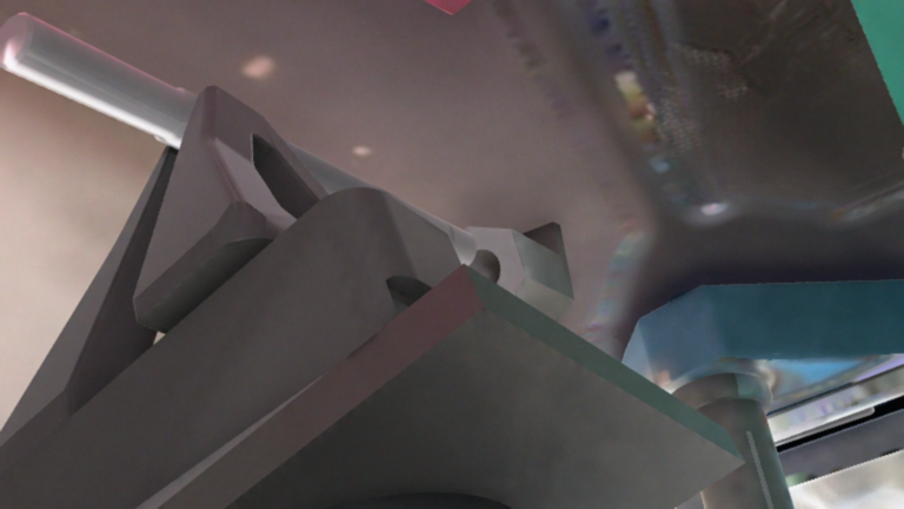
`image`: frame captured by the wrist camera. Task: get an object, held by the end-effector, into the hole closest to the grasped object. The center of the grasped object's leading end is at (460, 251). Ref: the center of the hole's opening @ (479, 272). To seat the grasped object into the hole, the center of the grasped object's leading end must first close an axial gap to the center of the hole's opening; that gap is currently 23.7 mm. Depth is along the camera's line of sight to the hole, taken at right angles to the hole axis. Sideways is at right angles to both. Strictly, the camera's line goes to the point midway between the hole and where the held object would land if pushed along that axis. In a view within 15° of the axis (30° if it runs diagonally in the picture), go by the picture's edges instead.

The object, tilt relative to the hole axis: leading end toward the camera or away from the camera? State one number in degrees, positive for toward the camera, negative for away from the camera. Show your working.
If it were straight, the object would be seen about 36° from end-on
It's seen about 35° from end-on
Its rear end leans 36 - 35 = 1° toward the camera, so its leading end points away from the camera
Answer: -1
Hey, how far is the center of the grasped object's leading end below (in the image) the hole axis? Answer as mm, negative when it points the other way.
-3.2
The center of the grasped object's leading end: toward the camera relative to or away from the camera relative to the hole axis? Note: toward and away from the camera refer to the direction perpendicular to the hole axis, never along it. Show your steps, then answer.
Leading end at (460, 251), hole at (479, 272)
Gap along the axis ≈ 23.7 mm
Pushed straight in, it lands at (503, 271)
Its miss has a component of 21.4 px toward the camera
Scale that way ≈ 2.83 px/mm
Offset = 21.4 / 2.83 = 7.6 mm
Answer: toward
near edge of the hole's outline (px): (498, 281)
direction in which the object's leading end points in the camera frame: [0.53, 0.24, 0.81]
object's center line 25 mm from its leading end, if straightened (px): (408, 226)
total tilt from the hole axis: 1°
